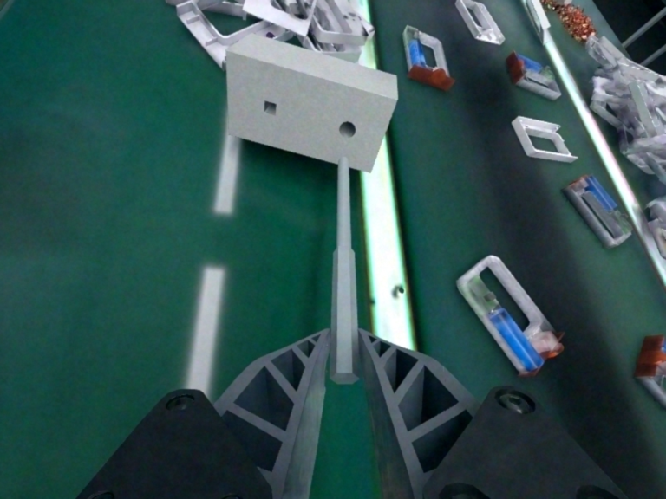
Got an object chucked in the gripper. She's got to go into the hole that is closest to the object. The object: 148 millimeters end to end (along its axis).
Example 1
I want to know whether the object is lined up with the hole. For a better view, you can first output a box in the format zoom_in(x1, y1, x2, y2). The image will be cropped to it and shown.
zoom_in(300, 100, 400, 200)
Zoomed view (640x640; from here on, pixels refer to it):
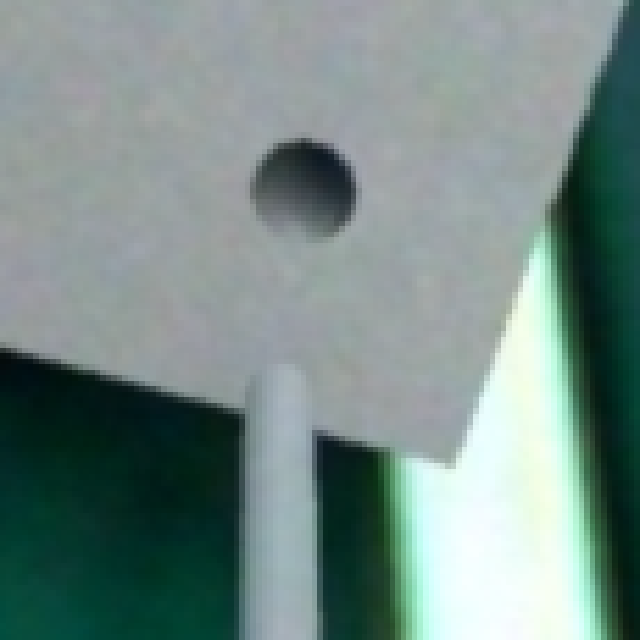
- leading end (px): (277, 393)
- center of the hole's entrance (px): (304, 192)
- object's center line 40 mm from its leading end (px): (279, 604)
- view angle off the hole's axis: 24 degrees
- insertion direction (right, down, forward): [0.13, -0.70, 0.70]
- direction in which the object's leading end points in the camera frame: [0.02, -0.70, 0.72]
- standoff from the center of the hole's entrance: 29.4 mm
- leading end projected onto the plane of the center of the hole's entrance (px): (304, 268)
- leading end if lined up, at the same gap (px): (276, 313)
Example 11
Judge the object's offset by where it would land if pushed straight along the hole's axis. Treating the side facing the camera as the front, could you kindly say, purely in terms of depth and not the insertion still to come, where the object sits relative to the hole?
Behind it
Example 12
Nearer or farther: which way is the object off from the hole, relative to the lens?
Farther
